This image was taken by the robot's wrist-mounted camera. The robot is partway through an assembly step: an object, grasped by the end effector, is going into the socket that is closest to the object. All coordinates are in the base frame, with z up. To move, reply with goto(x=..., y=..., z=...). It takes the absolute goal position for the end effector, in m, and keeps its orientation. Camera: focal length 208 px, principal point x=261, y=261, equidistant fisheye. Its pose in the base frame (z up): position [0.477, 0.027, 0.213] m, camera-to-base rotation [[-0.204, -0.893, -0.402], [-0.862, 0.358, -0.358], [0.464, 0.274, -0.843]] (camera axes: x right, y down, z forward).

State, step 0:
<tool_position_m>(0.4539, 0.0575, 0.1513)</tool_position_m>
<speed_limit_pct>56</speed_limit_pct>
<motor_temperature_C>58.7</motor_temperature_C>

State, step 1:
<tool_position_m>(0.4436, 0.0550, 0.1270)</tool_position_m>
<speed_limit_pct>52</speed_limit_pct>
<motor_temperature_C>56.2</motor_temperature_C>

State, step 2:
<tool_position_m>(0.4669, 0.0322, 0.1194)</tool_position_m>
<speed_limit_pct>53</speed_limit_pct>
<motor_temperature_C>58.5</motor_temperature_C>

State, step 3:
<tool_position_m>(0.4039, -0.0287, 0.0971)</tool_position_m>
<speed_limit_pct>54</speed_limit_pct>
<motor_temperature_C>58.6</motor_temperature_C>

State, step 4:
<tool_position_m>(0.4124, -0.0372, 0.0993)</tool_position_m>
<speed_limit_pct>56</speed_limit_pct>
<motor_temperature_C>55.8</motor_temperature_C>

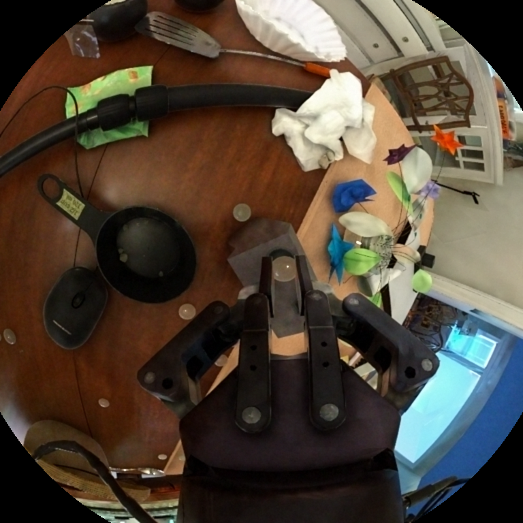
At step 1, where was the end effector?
(0.4436, 0.0550, 0.1270)

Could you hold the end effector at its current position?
goto(x=0.4124, y=-0.0372, z=0.0993)

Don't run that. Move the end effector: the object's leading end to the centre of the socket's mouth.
goto(x=0.4069, y=-0.0457, z=0.0802)

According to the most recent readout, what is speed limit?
56%
